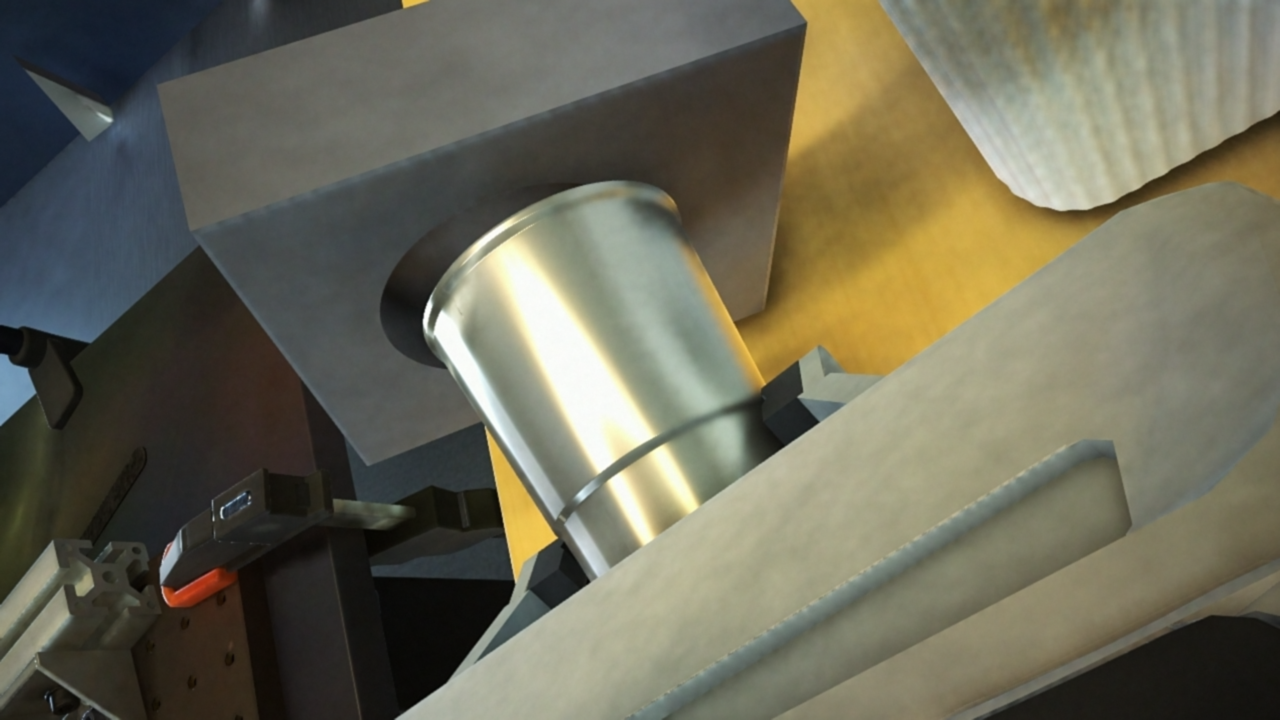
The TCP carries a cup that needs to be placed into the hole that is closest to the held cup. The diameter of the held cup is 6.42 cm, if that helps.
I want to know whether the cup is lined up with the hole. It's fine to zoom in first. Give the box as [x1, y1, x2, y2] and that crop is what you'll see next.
[190, 0, 880, 690]
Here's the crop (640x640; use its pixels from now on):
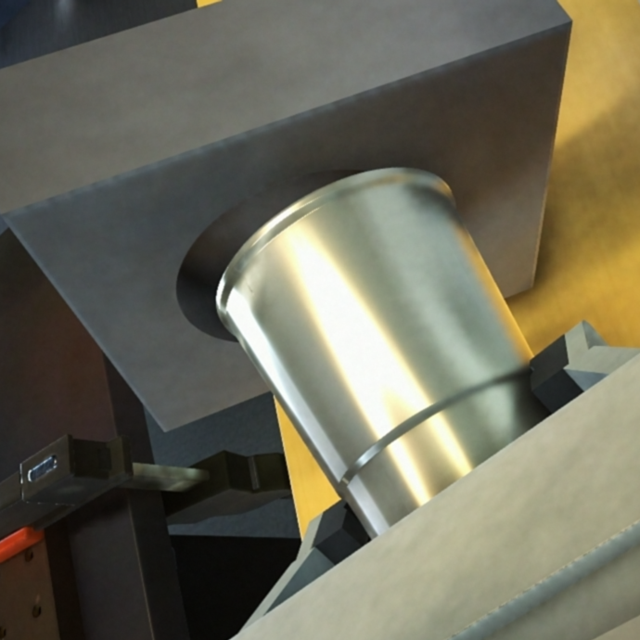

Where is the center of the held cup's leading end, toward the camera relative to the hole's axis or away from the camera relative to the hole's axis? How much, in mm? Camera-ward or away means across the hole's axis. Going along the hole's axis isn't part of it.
Toward, 12 mm

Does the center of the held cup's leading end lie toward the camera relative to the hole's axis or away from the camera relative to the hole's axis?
Toward

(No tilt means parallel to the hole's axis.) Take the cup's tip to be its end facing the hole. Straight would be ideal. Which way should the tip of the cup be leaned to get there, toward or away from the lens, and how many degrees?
Away from the lens, 6°

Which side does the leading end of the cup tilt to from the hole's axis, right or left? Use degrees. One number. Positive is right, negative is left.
-5

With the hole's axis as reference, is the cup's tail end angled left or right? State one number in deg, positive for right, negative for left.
5
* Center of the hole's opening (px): (305, 265)
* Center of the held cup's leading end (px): (338, 259)
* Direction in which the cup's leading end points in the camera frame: [-0.48, -0.80, 0.37]
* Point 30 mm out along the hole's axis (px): (346, 356)
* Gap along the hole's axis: 11 mm
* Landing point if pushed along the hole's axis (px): (323, 226)
